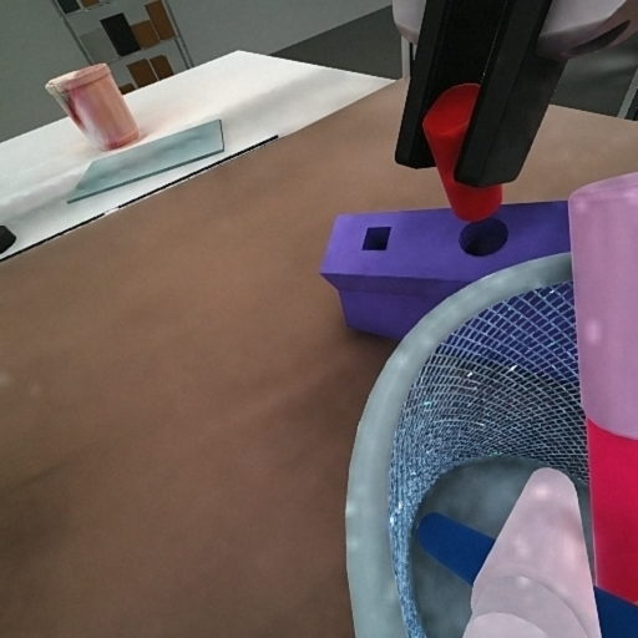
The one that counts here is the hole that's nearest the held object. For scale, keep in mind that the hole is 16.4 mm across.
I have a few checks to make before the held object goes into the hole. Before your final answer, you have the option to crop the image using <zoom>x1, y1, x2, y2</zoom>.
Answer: <zoom>348, 30, 638, 320</zoom>
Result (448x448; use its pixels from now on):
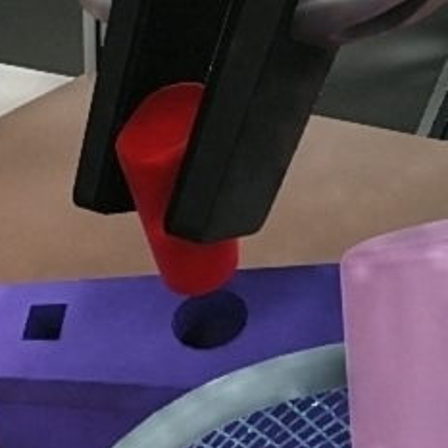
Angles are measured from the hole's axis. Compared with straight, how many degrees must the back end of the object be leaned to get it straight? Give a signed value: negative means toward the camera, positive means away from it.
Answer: +3°
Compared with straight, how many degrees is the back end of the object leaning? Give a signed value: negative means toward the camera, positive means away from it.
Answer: -3°
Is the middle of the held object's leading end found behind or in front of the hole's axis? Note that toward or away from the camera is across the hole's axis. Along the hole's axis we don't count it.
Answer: behind
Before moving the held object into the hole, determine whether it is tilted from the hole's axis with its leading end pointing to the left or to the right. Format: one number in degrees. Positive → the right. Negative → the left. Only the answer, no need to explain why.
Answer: 2
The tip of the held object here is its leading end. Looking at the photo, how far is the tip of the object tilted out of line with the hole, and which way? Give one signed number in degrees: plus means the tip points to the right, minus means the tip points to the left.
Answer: 2°
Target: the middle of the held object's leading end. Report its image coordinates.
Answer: (199, 267)
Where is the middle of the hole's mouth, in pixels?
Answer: (208, 319)
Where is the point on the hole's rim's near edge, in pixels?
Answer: (213, 349)
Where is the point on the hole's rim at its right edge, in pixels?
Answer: (248, 309)
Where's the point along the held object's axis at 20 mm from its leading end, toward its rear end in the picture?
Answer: (184, 206)
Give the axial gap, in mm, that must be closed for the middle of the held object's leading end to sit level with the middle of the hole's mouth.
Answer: 18.1 mm
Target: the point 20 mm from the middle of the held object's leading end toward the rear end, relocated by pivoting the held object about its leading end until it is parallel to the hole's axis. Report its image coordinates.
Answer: (188, 200)
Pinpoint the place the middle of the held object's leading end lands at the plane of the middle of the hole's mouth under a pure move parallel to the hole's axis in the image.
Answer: (207, 313)
